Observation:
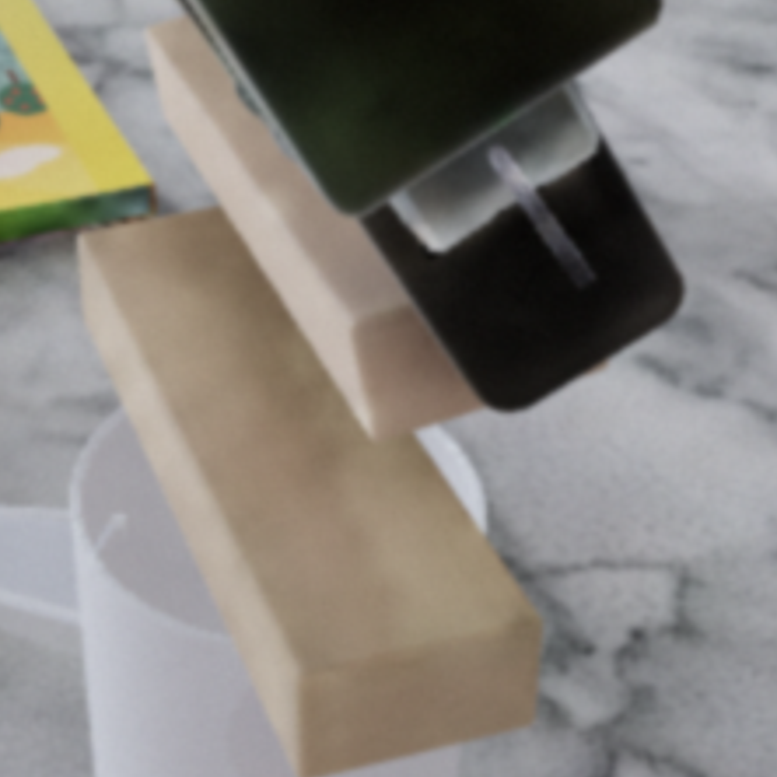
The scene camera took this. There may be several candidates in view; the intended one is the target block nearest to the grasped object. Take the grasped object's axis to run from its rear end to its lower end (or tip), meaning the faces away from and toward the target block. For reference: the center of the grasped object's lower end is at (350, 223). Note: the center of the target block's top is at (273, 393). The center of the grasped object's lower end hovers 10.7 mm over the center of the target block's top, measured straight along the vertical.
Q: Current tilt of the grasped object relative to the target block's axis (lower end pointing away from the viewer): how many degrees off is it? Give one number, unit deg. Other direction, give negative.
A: -1
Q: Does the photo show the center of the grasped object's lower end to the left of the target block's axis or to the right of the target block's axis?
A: right
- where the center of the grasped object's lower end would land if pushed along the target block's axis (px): (348, 298)
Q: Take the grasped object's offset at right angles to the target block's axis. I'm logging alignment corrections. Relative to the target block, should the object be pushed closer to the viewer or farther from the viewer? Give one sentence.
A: It should be pushed closer to the viewer.
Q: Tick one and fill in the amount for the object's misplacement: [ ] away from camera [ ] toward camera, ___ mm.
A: Away from camera, 18.1 mm
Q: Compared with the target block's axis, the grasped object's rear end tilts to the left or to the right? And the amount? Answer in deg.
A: 11° left
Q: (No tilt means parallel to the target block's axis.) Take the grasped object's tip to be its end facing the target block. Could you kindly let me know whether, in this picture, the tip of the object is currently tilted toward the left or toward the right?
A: The tip is tilted toward the right.
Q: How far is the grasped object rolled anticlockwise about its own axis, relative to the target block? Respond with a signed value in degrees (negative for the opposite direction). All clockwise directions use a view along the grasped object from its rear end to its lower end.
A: -2
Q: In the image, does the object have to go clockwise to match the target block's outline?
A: No.
